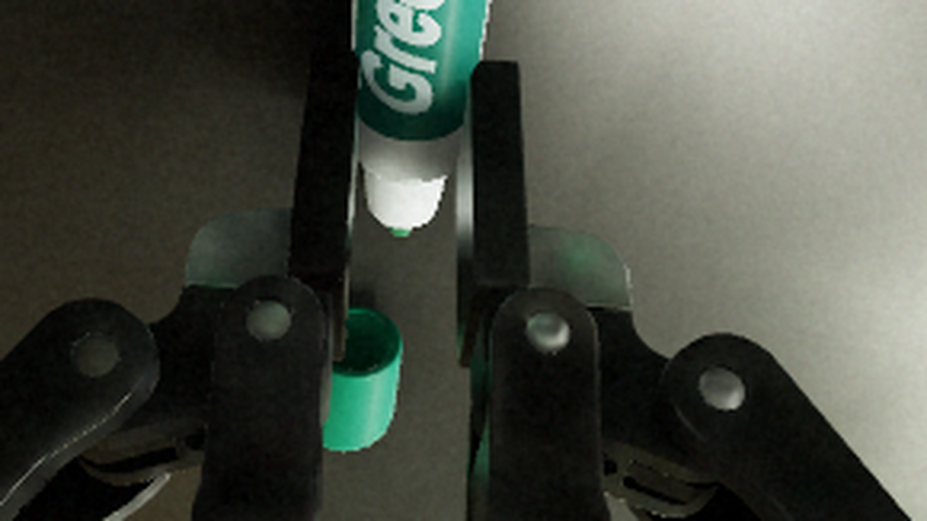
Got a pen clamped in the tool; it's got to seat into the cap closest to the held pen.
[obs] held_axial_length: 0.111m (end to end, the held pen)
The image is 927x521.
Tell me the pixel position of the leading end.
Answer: (399, 229)
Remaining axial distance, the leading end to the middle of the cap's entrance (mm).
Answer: 26.7 mm
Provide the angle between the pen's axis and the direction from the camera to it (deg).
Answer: 39°
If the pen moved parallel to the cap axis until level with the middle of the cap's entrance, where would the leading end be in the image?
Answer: (388, 329)
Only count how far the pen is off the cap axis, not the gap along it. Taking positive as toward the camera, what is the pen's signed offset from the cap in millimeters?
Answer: -3.1 mm
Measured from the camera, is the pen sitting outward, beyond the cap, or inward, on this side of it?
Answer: Outward
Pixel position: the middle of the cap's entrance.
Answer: (355, 340)
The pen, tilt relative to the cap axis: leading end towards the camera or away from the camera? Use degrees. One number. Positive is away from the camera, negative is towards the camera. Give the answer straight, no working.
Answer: 4
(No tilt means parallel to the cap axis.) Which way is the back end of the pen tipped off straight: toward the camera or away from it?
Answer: The back end is tipped toward the camera.
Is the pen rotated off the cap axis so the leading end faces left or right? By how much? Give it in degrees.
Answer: Right, 1°
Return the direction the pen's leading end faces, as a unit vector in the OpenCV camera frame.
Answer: [-0.05, 0.67, 0.74]
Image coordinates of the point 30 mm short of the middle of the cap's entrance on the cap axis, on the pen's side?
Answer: (364, 227)
